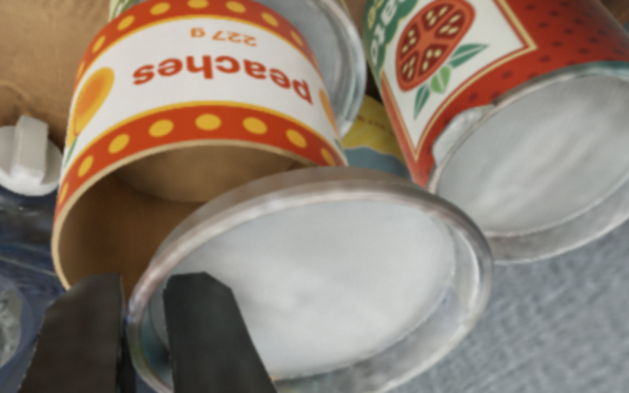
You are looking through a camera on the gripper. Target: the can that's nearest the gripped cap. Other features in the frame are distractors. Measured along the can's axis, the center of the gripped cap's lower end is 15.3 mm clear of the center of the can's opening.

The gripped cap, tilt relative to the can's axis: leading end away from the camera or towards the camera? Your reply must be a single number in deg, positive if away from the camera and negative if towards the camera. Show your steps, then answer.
If it were straight, the gripped cap would be seen about 53° from end-on
It's seen about 53° from end-on
Its tail end leans 53 - 53 = 0°
Answer: 0
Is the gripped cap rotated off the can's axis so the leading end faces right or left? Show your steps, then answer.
Leading end at [302, 287]
10 mm back along its center line: [314, 330]
If it were straight, that would be at [310, 331]
The difference has a component of 3.6 px right
At about 5.58 px/mm, that's 3.6 / 5.58 = 0.6 mm
Its tail end leans asin(0.6 / 10) = 3° that way, so its leading end points left
Answer: left
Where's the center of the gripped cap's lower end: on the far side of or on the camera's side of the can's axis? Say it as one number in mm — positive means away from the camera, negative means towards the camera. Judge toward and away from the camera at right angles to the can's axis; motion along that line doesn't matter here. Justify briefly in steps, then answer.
Leading end at [302, 287], can at [212, 259]
Gap along the axis ≈ 15.3 mm
Pushed straight in, it lands at [291, 228]
Its miss has a component of 19.9 px towards the camera
Scale that way ≈ 3.19 px/mm
Offset = 19.9 / 3.19 = 6.2 mm
Answer: -6.2
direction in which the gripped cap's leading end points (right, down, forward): [-0.16, -0.74, 0.66]
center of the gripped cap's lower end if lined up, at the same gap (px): [216, 318]
